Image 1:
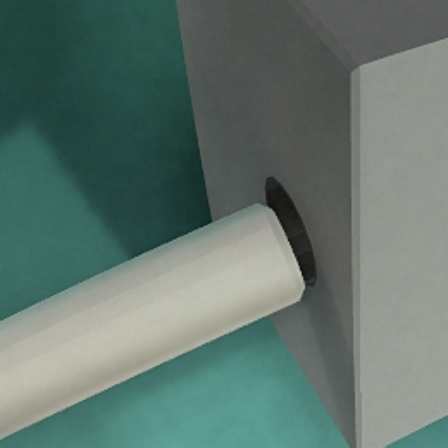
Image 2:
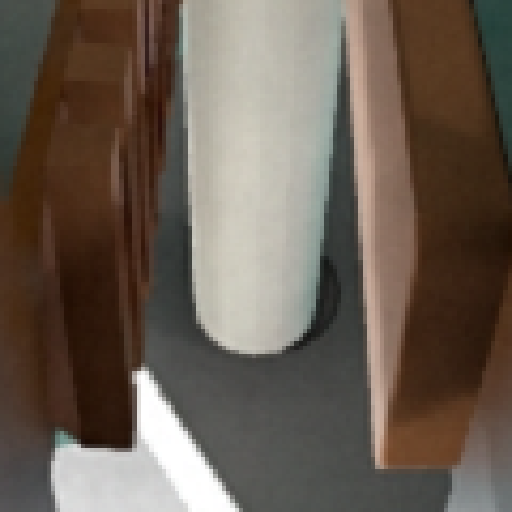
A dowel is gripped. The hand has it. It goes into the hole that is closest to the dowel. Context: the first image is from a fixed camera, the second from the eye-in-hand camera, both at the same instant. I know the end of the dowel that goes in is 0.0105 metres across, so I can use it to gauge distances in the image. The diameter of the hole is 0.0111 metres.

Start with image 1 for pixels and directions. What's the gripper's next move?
Swing the dowel's tail end 9 degrees closer to the camera, pivoting on its leading end. Move the dowel 1.4 mm up in the image and 2.6 mm farther from the camera. Then guide it straight in.
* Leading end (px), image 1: (287, 247)
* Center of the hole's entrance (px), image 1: (289, 231)
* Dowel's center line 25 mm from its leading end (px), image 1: (60, 351)
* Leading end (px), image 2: (255, 309)
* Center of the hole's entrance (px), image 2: (273, 291)
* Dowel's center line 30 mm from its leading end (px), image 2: (261, 96)
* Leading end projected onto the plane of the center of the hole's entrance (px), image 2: (254, 315)
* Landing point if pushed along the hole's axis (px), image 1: (300, 242)
